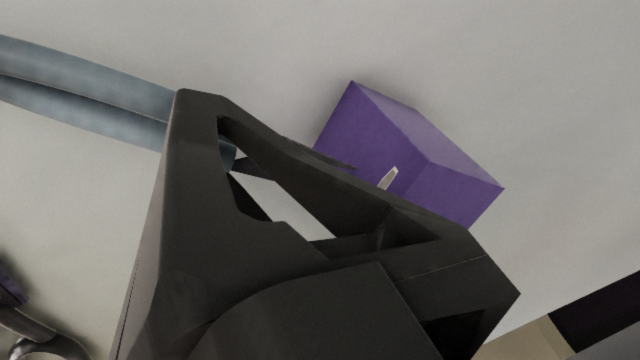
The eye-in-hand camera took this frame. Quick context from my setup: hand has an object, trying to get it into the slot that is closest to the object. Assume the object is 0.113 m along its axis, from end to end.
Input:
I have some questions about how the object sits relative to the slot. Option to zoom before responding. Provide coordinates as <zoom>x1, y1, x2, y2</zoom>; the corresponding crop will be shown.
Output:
<zoom>310, 150, 420, 260</zoom>
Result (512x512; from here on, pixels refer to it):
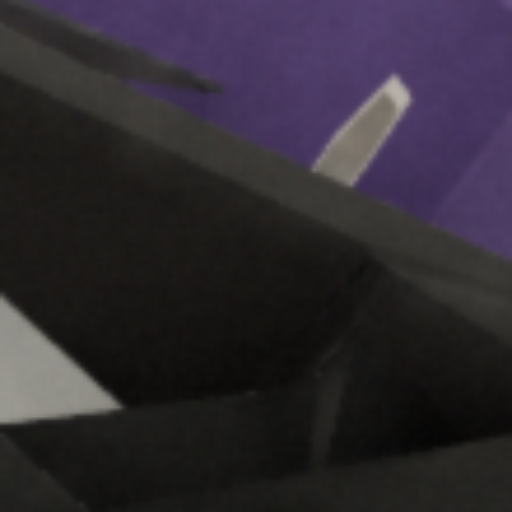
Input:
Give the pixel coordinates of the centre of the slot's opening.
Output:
(323, 189)
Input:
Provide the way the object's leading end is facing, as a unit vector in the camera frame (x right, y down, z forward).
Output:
[0.85, 0.28, 0.44]
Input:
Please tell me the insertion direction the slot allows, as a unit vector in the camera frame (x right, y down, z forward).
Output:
[0.82, 0.21, 0.53]
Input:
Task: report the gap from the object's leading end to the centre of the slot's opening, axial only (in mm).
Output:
5.9 mm
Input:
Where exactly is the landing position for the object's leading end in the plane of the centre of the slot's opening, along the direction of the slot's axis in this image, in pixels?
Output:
(237, 168)
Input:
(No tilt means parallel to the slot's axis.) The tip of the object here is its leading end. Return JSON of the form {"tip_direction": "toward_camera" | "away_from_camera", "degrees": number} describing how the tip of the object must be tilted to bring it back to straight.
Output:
{"tip_direction": "away_from_camera", "degrees": 6}
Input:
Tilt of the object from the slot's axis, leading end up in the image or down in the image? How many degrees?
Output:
Down, 3°
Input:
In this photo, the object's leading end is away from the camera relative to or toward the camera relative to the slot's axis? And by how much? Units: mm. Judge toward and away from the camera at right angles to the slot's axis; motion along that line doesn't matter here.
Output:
Away, 10.5 mm
